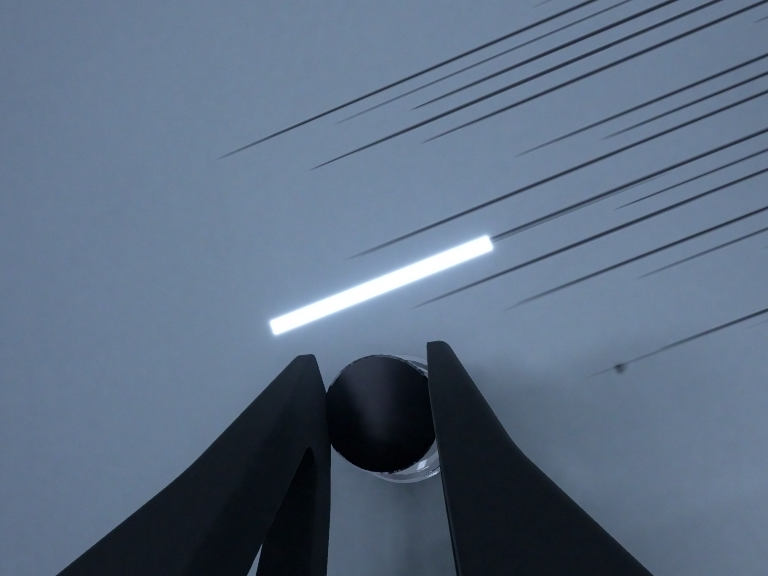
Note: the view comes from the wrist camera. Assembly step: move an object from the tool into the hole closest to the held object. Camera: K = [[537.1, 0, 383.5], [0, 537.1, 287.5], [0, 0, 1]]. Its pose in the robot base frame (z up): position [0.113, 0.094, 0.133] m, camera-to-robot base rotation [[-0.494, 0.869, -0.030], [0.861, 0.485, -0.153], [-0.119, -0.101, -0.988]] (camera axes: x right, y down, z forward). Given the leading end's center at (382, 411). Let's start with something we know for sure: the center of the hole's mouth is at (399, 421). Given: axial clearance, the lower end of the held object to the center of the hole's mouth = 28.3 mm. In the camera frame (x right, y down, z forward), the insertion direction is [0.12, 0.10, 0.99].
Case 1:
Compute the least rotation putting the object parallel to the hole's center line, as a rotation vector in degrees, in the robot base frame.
[1, 0, 0]

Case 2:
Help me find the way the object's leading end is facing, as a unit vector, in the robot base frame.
[0.00, -0.01, -1.00]

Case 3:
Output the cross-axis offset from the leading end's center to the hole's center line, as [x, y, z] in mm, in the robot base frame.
[4.8, 3.2, 0.0]

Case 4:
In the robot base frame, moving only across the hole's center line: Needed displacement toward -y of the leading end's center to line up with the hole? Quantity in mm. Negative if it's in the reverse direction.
-3.2

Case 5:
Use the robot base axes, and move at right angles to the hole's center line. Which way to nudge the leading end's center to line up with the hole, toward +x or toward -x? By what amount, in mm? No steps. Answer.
+x, 4.8 mm

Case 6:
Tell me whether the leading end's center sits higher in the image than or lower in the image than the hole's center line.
Higher

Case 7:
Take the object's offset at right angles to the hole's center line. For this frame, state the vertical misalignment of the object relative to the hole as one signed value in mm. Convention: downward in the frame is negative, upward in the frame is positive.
+5.8 mm

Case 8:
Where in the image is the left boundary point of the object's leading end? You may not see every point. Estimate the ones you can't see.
(326, 410)

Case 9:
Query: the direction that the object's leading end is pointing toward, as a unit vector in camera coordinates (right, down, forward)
[0.11, 0.10, 0.99]

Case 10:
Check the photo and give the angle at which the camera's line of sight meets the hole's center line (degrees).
9.6 degrees

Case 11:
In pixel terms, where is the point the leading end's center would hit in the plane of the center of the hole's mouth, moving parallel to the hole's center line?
(397, 395)
